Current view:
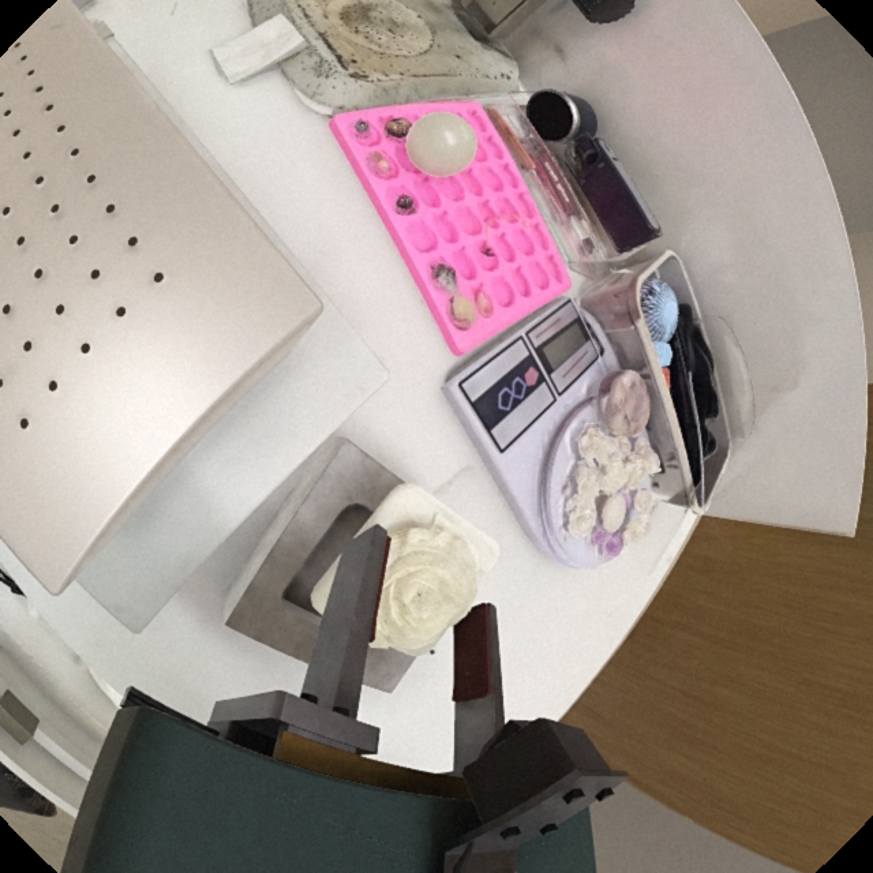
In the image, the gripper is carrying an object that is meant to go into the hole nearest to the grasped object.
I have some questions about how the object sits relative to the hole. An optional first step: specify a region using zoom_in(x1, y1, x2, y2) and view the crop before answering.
zoom_in(130, 320, 570, 760)
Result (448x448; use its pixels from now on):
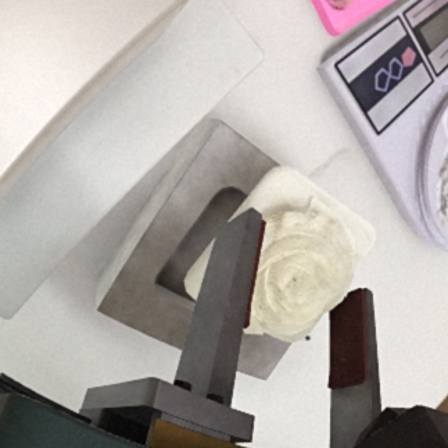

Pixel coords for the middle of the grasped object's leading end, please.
(285, 258)

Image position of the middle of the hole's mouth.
(237, 263)

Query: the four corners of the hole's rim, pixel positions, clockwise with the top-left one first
(222, 175), (316, 237), (251, 337), (148, 288)

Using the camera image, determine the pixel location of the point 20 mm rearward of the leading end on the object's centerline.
(306, 280)

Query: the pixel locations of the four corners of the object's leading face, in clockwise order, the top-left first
(274, 150), (379, 229), (295, 344), (175, 286)

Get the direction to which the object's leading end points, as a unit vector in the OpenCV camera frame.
[-0.43, -0.09, 0.90]

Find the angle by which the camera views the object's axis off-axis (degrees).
32°

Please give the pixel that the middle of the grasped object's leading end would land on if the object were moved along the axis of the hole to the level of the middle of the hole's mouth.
(244, 227)

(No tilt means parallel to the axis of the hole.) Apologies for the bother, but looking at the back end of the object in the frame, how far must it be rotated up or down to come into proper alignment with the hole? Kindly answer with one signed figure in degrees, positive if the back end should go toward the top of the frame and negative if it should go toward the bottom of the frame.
+3°

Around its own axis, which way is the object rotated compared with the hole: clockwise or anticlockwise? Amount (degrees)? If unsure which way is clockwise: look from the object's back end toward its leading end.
Clockwise, 1°

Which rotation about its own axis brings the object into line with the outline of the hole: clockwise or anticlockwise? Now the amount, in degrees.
Anticlockwise, 1°

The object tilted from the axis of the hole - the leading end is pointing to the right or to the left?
Right

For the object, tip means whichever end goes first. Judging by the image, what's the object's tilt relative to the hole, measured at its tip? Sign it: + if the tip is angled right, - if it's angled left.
4°

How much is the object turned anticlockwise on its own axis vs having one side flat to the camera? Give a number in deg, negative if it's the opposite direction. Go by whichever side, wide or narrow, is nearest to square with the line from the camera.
+13

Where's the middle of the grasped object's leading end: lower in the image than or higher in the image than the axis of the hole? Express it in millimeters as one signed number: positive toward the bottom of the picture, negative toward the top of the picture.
-19

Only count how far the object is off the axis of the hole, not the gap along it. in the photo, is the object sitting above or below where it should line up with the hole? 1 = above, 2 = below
1
